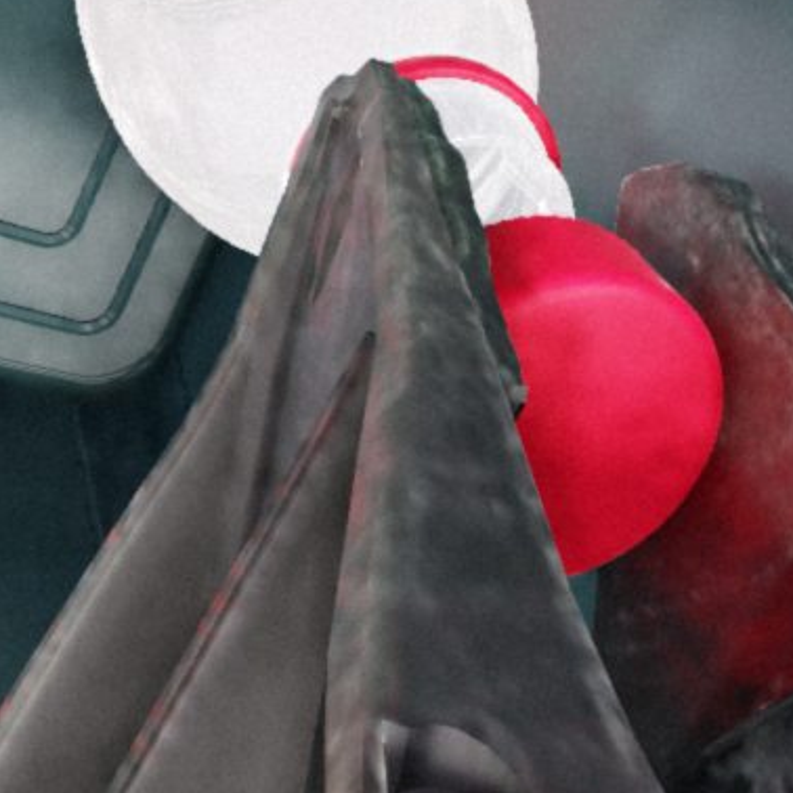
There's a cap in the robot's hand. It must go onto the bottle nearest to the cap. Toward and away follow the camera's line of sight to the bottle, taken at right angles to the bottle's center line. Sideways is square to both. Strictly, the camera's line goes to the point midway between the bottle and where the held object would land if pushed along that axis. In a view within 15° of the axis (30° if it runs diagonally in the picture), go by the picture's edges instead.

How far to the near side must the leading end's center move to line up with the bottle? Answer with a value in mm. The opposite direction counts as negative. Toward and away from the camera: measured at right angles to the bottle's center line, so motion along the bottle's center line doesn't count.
5.4
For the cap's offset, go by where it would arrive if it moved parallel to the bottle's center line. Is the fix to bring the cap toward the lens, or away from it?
Toward the lens, 5.4 mm.
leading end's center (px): (519, 366)
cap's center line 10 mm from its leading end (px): (558, 418)
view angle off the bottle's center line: 31.0°
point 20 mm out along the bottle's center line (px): (534, 333)
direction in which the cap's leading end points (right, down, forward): [-0.38, -0.33, 0.86]
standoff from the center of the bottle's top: 15.3 mm
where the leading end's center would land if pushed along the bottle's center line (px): (469, 295)
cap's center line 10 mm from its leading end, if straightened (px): (557, 420)
